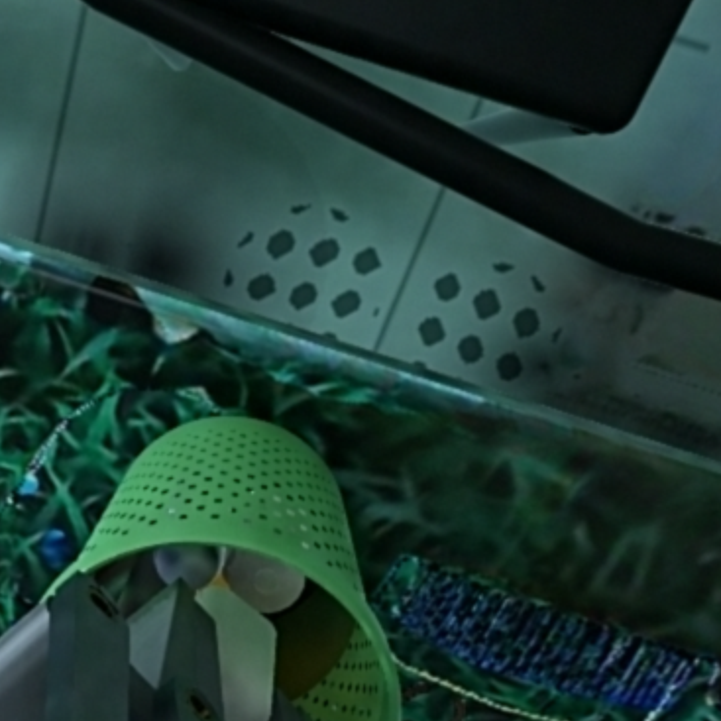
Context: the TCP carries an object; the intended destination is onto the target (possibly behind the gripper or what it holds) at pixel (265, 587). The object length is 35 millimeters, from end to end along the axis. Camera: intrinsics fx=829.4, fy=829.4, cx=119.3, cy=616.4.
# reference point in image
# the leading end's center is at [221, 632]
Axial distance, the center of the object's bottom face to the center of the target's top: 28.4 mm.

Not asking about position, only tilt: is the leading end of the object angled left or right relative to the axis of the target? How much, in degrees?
1° right
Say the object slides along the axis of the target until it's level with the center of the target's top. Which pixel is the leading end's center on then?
[228, 581]
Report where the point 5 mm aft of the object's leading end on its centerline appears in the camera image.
[220, 643]
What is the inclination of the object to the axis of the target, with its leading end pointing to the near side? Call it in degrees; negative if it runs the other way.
1
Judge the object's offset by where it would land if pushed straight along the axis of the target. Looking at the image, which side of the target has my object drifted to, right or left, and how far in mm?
Left, 10.0 mm
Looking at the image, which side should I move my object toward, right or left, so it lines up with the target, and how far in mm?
Right, 10.0 mm
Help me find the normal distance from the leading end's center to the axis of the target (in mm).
10.0
